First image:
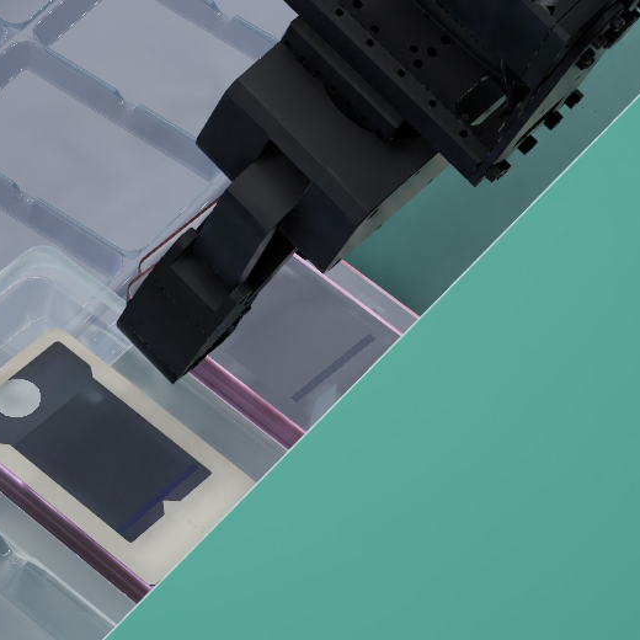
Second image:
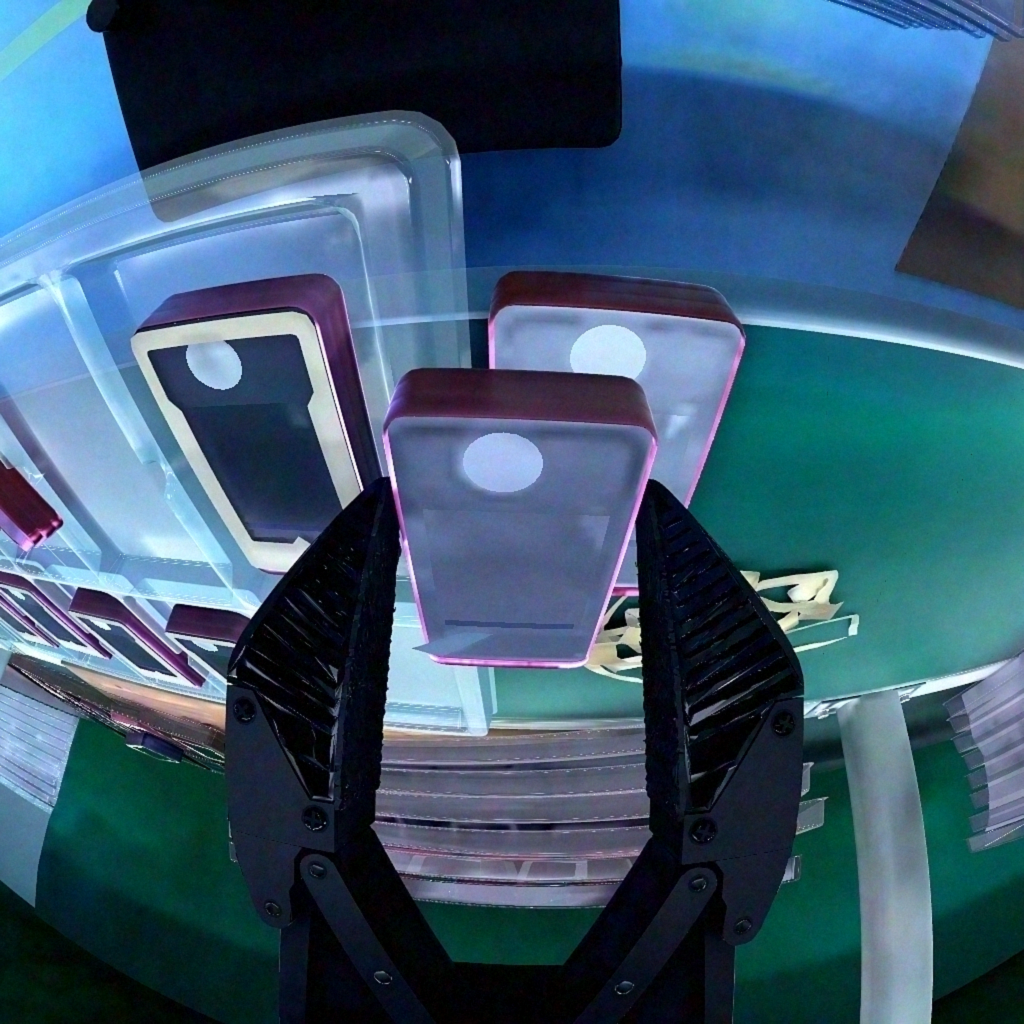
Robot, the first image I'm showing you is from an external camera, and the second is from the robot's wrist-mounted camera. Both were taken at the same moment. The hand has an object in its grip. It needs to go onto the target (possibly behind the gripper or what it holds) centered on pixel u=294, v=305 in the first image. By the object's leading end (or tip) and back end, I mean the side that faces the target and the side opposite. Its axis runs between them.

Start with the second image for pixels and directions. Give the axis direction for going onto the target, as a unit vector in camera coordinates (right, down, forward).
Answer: [0.04, -0.76, 0.65]
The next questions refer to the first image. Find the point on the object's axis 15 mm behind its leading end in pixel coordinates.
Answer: (291, 337)
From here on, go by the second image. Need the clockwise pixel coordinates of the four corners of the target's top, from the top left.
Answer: (492, 298), (760, 327), (648, 597), (491, 591)
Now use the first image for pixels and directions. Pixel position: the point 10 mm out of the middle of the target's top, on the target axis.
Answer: (295, 287)
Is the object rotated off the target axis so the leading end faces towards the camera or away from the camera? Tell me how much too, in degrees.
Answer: Towards, 2 degrees
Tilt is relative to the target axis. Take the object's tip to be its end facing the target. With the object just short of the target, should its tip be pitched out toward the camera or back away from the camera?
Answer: Back away from the camera
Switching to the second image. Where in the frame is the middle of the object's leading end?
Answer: (513, 538)
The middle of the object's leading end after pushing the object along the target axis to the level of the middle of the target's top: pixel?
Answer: (514, 531)
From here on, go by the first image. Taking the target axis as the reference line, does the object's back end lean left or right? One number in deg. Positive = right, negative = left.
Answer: -1
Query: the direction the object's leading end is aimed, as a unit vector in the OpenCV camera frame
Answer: [-0.06, 0.65, 0.76]
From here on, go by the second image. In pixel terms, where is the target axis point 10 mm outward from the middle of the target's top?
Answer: (599, 521)
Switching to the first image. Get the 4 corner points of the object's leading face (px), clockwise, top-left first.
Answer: (119, 321), (231, 236), (464, 411), (354, 504)
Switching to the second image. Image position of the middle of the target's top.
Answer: (596, 491)
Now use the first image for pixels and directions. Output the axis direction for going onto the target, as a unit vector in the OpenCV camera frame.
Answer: [-0.08, 0.62, 0.78]
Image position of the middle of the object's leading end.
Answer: (290, 366)
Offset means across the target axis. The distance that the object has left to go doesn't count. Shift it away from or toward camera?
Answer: Away
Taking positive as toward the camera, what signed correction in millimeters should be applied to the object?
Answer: -26.9 mm
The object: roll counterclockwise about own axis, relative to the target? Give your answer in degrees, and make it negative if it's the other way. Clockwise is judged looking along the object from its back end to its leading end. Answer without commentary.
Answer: 0
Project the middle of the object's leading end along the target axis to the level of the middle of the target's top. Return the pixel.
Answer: (290, 370)
